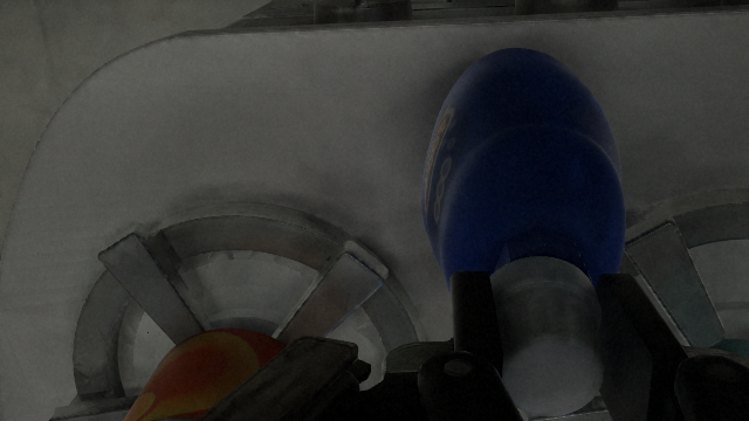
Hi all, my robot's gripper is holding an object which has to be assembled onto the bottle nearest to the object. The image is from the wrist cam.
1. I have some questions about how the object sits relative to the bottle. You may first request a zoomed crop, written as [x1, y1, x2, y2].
[430, 191, 660, 421]
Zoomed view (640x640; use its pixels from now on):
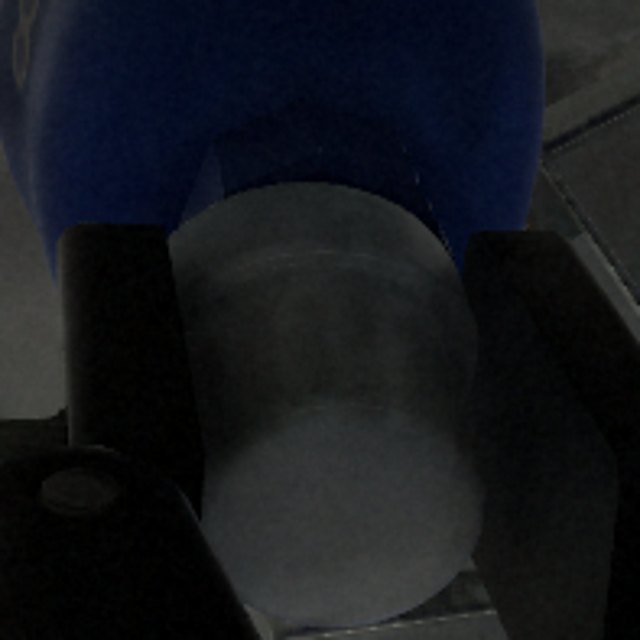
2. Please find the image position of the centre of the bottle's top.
(321, 273)
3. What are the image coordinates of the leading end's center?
(295, 323)
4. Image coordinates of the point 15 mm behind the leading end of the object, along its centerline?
(323, 443)
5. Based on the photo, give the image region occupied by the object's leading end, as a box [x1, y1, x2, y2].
[129, 179, 464, 458]
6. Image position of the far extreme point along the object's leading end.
(329, 455)
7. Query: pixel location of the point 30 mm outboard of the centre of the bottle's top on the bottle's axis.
(375, 471)
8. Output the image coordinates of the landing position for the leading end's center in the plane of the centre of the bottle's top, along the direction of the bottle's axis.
(291, 306)
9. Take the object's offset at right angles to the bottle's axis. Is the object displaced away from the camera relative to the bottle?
Yes
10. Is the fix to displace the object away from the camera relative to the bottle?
No
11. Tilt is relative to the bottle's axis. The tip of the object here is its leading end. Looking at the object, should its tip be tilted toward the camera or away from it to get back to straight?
away
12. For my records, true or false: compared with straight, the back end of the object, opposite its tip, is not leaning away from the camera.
False
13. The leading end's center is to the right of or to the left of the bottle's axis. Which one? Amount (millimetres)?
3 mm left
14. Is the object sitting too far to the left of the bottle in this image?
Yes
